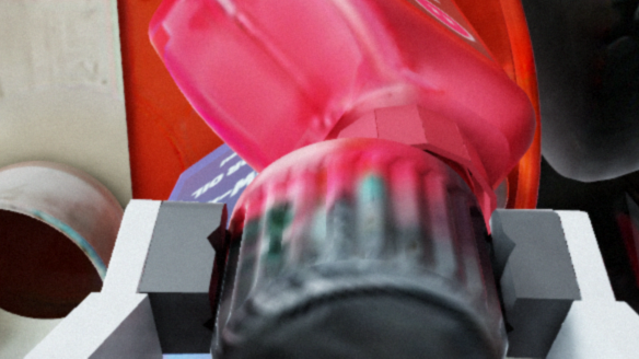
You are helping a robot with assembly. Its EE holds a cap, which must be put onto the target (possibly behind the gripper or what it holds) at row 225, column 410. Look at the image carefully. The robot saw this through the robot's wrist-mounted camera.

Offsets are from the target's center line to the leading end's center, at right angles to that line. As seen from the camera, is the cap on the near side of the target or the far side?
near
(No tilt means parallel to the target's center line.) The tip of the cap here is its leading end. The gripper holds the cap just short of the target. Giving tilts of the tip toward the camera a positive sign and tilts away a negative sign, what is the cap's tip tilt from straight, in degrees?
+9°
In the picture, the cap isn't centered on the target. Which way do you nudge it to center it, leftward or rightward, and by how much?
Rightward, 10.5 mm
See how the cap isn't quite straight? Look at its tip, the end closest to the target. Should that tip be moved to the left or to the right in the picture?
Left
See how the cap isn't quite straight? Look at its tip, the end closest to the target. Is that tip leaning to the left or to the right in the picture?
Right
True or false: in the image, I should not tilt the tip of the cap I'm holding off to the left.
False
